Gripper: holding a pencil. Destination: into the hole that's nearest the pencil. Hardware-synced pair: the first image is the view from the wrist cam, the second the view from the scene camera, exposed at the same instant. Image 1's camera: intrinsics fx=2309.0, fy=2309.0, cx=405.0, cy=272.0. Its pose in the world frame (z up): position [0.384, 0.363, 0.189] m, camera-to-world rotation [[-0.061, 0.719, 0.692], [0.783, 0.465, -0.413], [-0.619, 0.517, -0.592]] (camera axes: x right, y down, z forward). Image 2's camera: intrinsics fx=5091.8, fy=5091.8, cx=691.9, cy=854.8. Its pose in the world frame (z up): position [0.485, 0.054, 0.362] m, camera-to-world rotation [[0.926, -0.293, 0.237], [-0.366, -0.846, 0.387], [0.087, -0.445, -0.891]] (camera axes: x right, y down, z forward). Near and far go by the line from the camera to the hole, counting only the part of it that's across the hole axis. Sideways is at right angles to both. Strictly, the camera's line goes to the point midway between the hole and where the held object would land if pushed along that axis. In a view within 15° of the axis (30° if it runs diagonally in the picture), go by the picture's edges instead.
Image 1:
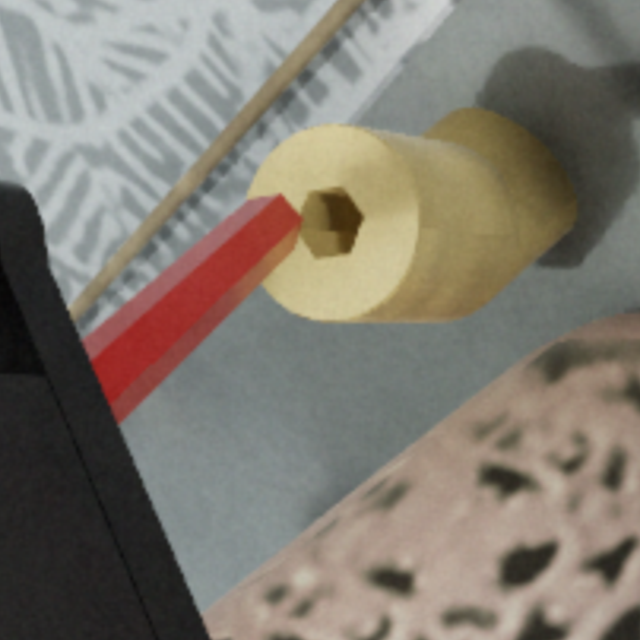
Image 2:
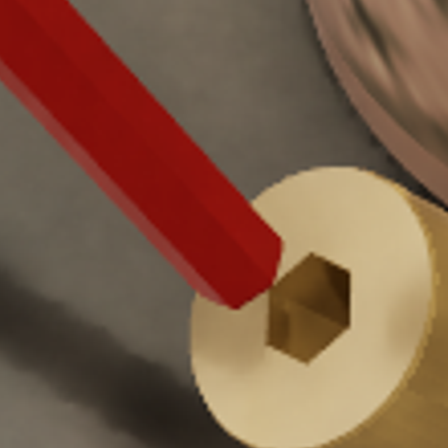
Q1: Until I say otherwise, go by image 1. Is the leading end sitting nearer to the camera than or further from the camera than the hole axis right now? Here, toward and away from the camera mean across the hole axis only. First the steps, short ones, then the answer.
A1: Image 1: leading end at (273, 222), hole at (329, 222)
Image 2: leading end at (247, 275), hole at (308, 308)
Let g be the gap along the axis, d the offset away from image 1's camera, and s the offset downward in image 1
s ≈ 0.6 mm
In image 1 it looks 6.1 mm out along the axis: 0.45 g + 0.89 d = 6.1
In image 2 it looks 5.0 mm out along the axis: 0.64 g - 0.75 d - 0.16 s = 5.0
Solving: g = 10.0 mm, d = 1.8 mm
=> further
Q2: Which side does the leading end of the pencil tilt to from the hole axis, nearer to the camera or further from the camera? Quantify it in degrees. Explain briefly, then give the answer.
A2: Leading end at (273, 222)
50 mm back along its center line: (132, 352)
If it were straight, that would be at (9, 200)
The difference has a component of 116.4 px nearer to the camera
At about 9.52 px/mm, that's 116.4 / 9.52 = 12.2 mm
Its rear end leans asin(12.2 / 50) = 14° that way, so its leading end points further from the camera
=> 14° further
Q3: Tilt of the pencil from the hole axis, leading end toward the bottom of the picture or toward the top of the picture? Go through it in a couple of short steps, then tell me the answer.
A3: Leading end at (273, 222)
50 mm back along its center line: (132, 352)
If it were straight, that would be at (9, 200)
The difference has a component of 140.0 px toward the bottom of the picture
At about 11.24 px/mm, that's 140.0 / 11.24 = 12.5 mm
Its rear end leans asin(12.5 / 50) = 14° that way, so its leading end points toward the top of the picture
=> up
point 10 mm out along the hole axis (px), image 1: (287, 218)
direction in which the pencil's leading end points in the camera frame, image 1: [0.19, -0.25, 0.95]
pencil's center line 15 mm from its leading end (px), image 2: (131, 147)
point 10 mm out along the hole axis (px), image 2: (229, 268)
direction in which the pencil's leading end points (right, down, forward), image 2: [0.49, 0.53, 0.70]
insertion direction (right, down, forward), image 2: [0.52, 0.20, 0.83]
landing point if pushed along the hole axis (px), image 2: (326, 314)
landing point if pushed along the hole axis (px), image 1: (315, 226)
